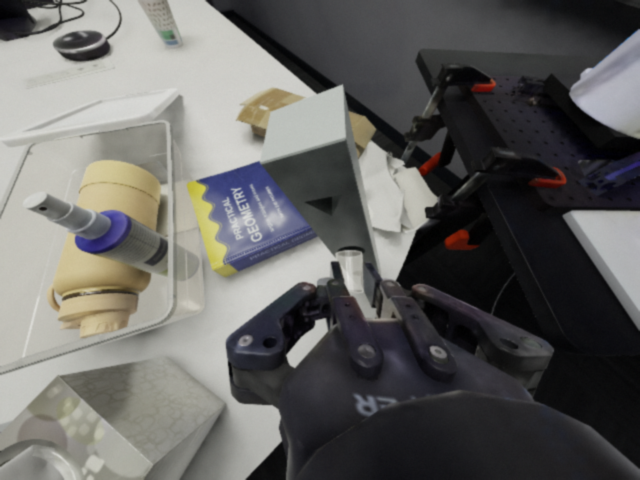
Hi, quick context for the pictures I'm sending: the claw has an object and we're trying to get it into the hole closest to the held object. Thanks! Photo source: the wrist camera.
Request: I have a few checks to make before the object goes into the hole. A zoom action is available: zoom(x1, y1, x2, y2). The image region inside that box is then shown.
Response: zoom(300, 220, 400, 320)
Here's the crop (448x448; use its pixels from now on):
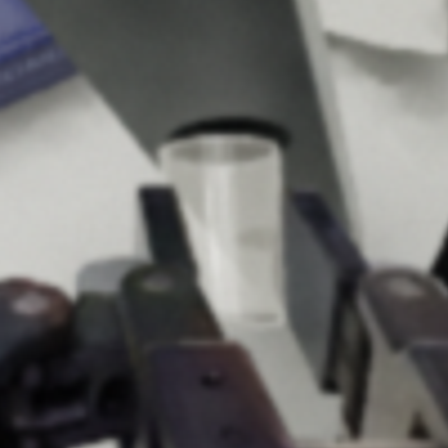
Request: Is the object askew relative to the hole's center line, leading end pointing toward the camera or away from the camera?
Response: toward
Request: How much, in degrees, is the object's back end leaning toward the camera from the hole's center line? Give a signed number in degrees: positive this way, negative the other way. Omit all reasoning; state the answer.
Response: -6
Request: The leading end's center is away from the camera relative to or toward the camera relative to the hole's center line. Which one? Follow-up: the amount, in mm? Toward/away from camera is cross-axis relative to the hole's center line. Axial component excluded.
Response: Can't tell exactly from this view: probably between 6.0 mm toward and 5.0 mm away. A closer look or another angle would help.
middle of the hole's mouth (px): (228, 141)
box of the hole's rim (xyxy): [166, 117, 291, 163]
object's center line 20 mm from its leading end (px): (223, 249)
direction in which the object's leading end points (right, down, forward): [0.01, -0.94, 0.33]
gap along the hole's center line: 2.0 mm
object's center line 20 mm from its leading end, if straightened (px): (223, 247)
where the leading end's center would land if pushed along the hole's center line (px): (218, 141)
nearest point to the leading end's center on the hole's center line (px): (229, 151)
